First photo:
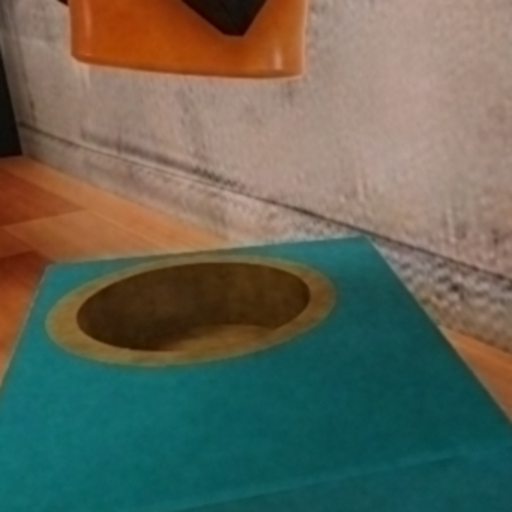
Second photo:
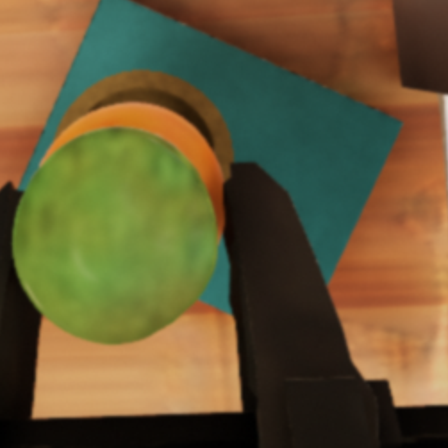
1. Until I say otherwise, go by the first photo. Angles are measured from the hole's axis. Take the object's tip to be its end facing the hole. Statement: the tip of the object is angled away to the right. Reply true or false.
false

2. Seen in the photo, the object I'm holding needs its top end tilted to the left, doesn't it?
Yes

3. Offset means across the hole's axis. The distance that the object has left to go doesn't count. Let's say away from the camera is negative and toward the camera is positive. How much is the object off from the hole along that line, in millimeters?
-0.8 mm

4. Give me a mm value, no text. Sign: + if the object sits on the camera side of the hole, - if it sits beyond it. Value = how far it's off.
-0.8

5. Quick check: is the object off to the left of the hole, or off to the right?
It's off to the right.

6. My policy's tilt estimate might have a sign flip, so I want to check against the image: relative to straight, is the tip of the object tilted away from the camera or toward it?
The tip is tilted toward the camera.

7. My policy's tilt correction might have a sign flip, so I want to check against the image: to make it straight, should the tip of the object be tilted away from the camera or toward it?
The tip should be tilted away from the camera.

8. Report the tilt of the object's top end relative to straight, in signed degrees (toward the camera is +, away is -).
-2.4°
